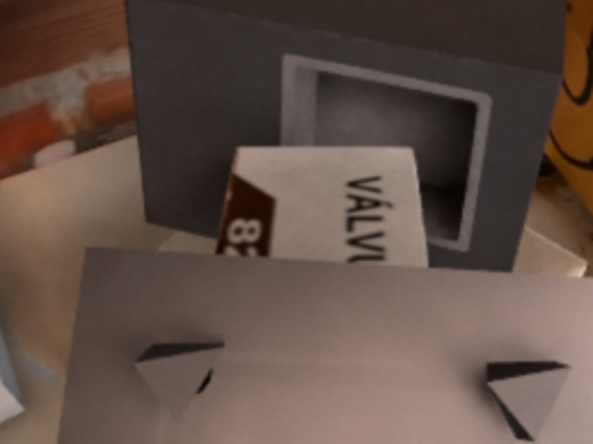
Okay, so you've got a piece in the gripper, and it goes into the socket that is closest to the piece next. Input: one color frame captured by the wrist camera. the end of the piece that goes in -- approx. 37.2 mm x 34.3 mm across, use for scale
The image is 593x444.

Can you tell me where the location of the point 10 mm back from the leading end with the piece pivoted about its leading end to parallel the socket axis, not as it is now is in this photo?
[316, 242]

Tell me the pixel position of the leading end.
[330, 211]

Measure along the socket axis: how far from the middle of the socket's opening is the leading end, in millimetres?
16.0 mm

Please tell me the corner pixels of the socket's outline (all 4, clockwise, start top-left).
[294, 65], [485, 102], [457, 241], [289, 203]

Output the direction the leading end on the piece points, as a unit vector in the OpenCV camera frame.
[-0.01, -0.53, 0.85]

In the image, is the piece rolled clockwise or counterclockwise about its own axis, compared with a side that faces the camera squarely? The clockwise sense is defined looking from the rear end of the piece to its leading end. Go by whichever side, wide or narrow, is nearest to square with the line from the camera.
Counterclockwise

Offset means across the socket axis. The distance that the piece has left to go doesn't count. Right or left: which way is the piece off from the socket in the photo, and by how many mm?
Left, 5.4 mm

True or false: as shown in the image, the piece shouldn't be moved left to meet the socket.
True

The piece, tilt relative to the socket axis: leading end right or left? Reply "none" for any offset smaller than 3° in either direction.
Left

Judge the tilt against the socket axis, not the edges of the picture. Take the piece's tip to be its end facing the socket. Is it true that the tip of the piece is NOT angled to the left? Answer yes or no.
no

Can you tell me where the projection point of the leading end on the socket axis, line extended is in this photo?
[362, 200]

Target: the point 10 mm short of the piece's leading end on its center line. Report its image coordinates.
[328, 243]

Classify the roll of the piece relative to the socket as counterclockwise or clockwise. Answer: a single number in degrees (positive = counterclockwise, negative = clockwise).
5

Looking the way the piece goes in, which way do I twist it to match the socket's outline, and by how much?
Clockwise, 5°

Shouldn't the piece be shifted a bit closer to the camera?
Yes

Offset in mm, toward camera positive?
-6.3 mm

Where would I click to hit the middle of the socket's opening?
[379, 157]

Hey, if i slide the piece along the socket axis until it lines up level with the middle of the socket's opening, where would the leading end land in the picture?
[349, 168]

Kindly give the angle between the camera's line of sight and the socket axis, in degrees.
37
